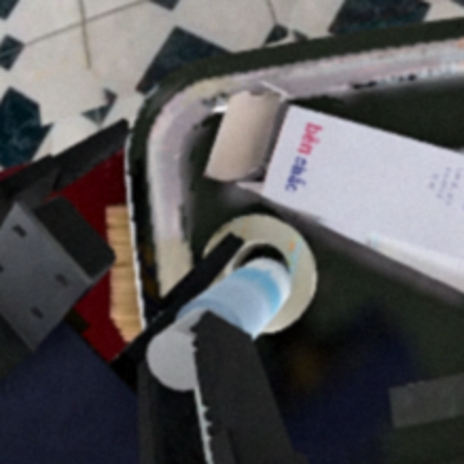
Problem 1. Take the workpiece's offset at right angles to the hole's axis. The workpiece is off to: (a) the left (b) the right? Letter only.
b

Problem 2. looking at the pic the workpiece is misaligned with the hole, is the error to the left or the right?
to the right

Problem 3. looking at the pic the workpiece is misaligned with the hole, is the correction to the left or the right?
to the left

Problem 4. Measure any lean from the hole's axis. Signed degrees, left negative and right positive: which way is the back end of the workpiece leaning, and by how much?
-8.4°

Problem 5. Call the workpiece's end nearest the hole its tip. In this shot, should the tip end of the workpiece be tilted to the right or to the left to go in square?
It should be tilted to the left.

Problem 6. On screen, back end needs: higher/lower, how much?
Higher, 12.6°

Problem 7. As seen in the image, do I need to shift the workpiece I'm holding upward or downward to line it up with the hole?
upward
